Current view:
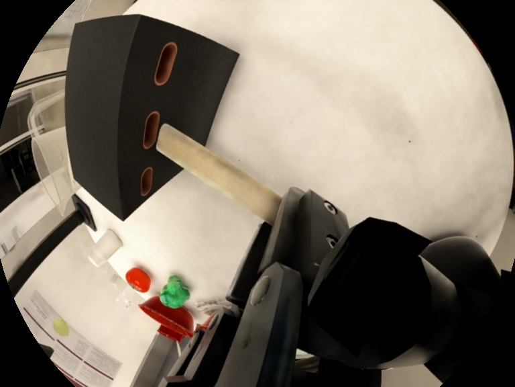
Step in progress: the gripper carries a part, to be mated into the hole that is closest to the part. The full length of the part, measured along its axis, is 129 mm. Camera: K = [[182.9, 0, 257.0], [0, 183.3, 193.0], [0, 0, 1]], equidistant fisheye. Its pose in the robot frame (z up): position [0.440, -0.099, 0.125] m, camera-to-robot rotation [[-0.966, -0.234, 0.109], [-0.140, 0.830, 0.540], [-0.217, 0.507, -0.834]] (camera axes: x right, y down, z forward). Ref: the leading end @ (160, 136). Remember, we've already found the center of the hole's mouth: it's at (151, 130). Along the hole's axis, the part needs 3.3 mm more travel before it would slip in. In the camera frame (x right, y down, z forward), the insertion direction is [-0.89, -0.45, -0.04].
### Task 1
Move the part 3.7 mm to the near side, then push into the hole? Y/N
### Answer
No. Swing the part's tail end 6° toward the top of the picture, pivoting on its leading end. Then make that move, and push it straight in.

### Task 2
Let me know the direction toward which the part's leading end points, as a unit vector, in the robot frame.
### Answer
[0.93, -0.36, -0.05]

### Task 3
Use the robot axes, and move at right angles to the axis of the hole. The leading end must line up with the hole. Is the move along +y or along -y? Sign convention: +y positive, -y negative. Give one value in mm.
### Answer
-2.2

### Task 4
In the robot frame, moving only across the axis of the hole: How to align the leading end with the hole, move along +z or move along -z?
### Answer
+z

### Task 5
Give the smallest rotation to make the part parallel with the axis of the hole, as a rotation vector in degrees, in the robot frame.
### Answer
[-1, -3, 5]

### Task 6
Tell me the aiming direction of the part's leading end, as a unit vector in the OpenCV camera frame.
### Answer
[-0.84, -0.54, -0.05]

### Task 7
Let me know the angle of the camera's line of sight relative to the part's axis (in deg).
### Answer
58

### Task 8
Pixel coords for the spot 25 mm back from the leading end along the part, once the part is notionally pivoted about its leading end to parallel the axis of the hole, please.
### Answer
(209, 160)

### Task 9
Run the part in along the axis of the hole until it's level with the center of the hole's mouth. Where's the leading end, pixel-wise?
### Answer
(155, 133)

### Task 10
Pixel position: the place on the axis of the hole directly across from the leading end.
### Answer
(156, 133)
